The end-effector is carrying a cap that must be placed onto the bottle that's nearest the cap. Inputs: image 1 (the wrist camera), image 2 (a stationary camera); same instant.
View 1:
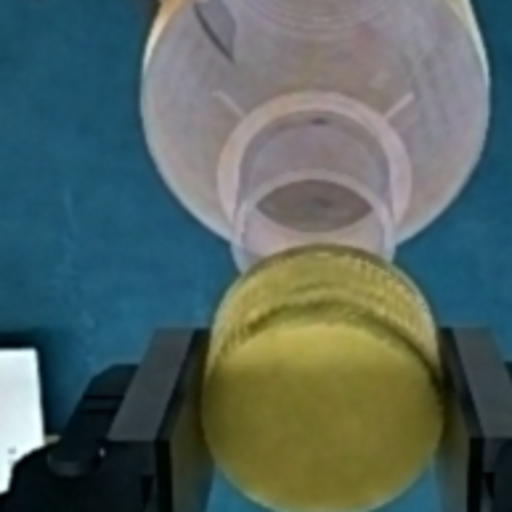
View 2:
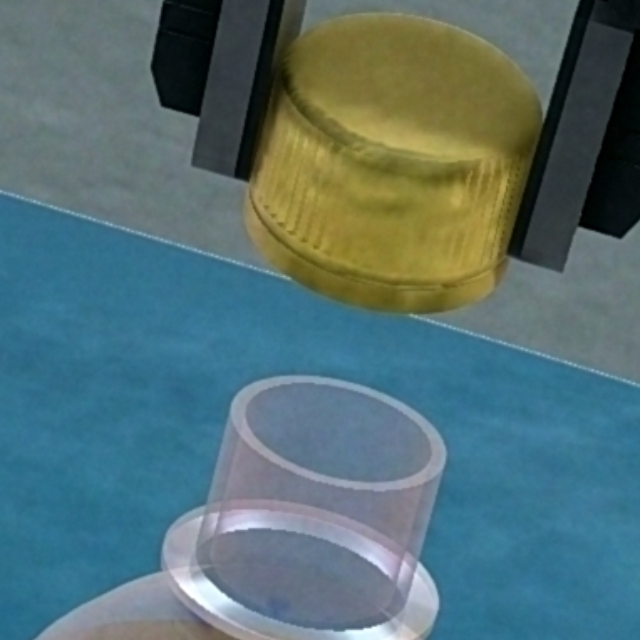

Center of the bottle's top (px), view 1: [313, 242]
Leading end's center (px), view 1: [323, 346]
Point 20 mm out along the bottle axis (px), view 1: [310, 315]
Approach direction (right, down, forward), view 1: [-0.03, -0.51, 0.86]
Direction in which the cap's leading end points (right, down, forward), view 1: [-0.04, -0.37, 0.93]
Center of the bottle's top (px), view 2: [339, 431]
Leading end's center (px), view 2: [377, 230]
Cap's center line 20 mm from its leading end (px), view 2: [413, 86]
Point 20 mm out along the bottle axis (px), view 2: [380, 279]
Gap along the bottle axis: 25 mm
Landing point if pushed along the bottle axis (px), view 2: [325, 418]
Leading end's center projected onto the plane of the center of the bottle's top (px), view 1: [326, 253]

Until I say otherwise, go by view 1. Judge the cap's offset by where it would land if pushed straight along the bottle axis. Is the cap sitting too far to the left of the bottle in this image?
No

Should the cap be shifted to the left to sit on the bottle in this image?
Yes

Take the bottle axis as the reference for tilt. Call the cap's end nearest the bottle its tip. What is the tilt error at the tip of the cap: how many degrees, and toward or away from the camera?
9° away from the camera

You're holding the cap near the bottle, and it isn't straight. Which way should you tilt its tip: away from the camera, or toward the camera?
toward

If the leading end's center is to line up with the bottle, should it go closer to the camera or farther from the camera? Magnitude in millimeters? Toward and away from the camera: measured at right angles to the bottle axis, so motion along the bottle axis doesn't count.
Closer, 2 mm

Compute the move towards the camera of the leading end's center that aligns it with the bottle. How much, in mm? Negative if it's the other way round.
+2

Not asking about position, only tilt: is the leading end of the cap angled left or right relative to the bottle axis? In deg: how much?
0°

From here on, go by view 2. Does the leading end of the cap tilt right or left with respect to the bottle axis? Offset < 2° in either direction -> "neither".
neither
